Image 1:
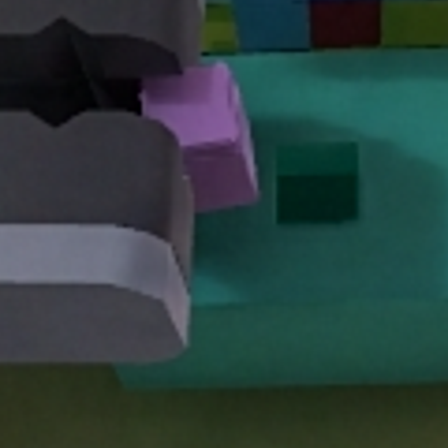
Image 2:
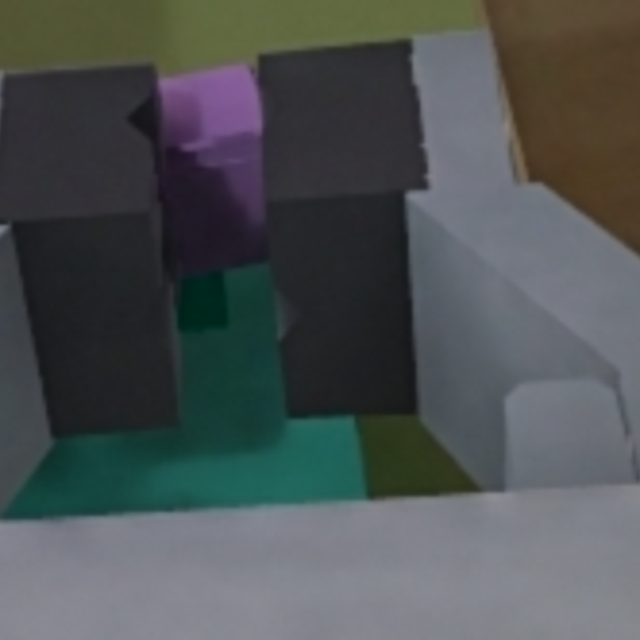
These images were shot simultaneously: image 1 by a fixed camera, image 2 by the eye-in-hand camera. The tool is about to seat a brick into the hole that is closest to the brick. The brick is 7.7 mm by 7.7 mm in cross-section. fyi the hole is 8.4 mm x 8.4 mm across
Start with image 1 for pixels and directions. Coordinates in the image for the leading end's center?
(211, 170)
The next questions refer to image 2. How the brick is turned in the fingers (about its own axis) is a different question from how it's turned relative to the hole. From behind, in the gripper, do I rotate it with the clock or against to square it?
with
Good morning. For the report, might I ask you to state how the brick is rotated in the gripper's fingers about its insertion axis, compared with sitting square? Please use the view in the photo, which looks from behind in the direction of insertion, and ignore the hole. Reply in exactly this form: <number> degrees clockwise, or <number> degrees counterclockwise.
10 degrees counterclockwise
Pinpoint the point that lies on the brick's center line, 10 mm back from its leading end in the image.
(209, 120)
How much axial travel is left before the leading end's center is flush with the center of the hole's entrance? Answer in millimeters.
13 mm
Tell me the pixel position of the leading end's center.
(223, 231)
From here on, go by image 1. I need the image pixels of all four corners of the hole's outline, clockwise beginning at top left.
(271, 144), (357, 142), (359, 221), (272, 224)
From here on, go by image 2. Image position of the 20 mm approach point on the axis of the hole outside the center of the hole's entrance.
(140, 77)
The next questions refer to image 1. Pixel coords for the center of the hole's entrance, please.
(315, 182)
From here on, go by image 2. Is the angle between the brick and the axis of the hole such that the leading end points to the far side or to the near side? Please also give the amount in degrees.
far side, 4°
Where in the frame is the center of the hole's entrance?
(169, 297)
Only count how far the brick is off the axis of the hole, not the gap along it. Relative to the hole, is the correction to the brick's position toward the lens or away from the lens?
Away from the lens
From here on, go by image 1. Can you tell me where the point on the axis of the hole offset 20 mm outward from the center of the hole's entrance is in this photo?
(308, 78)
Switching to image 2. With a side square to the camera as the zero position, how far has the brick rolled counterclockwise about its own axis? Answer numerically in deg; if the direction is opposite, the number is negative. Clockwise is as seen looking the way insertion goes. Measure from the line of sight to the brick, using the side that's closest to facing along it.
6
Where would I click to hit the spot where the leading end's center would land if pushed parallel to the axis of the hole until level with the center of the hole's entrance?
(239, 372)
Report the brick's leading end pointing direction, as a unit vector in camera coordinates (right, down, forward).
[0.15, 0.76, 0.63]
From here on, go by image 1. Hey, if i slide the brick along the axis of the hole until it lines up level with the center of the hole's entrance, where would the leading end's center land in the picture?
(224, 229)
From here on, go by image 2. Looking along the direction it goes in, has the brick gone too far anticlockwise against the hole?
Yes
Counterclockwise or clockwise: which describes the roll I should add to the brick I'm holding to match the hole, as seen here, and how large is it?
Clockwise, 7°.
